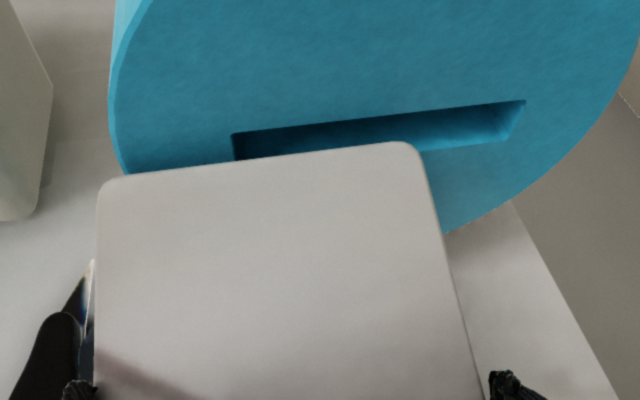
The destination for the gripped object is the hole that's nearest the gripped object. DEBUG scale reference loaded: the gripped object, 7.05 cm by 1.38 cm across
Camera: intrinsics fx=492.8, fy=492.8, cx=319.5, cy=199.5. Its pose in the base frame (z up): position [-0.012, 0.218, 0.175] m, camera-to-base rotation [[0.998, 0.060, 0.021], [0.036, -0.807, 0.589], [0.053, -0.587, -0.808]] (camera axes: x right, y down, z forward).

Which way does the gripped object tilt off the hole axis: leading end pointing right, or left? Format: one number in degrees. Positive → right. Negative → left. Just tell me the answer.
+3.9
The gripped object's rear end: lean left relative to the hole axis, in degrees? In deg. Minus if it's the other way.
+3.9
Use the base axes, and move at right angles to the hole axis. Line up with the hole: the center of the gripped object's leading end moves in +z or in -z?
+z
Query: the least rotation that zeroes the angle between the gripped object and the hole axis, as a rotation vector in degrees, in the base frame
[-13, -3, 1]
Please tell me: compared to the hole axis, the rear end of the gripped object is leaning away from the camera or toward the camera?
Away
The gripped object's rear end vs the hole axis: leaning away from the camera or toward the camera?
Away
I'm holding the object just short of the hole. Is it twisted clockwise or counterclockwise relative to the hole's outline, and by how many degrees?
Counterclockwise, 2.7 degrees.
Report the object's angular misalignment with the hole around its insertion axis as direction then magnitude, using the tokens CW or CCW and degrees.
CCW 2.7
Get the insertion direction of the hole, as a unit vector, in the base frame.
[-0.22, 0.97, 0.00]
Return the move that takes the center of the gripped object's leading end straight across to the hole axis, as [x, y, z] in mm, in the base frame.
[28.3, 6.5, 1.9]
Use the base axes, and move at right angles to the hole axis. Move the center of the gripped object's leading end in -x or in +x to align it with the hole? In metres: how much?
+x, 0.0283 m
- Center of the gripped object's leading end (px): [263, 169]
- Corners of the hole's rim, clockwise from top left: [228, 133], [528, 98], [507, 140], [236, 174]
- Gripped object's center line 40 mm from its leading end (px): [285, 347]
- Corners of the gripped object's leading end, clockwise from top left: [101, 175], [411, 136], [400, 164], [124, 200]
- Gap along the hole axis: 0.0044 m
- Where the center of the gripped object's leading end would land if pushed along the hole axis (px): [261, 155]
